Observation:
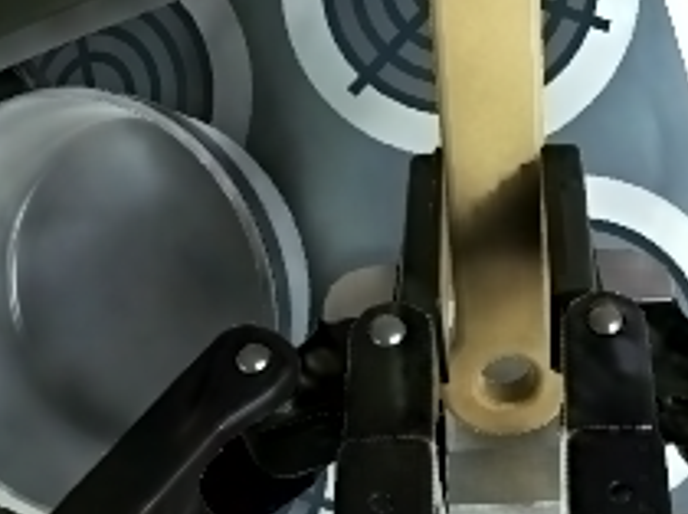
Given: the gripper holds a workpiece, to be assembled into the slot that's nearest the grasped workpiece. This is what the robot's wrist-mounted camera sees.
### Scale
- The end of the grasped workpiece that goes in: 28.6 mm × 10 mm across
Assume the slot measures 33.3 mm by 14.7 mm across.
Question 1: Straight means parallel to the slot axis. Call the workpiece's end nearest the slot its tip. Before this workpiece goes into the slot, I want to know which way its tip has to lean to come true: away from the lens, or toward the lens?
Away from the lens
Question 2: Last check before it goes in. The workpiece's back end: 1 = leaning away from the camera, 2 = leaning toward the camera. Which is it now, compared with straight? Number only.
1
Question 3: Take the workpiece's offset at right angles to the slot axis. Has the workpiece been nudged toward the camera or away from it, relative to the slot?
Toward it
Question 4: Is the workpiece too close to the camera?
Yes.
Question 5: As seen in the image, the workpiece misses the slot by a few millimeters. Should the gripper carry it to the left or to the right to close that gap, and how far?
To the right, 2 mm
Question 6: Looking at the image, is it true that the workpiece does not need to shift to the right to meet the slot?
No
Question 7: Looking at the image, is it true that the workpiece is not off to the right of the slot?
Yes
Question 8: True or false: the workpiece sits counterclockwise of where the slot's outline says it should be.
True.
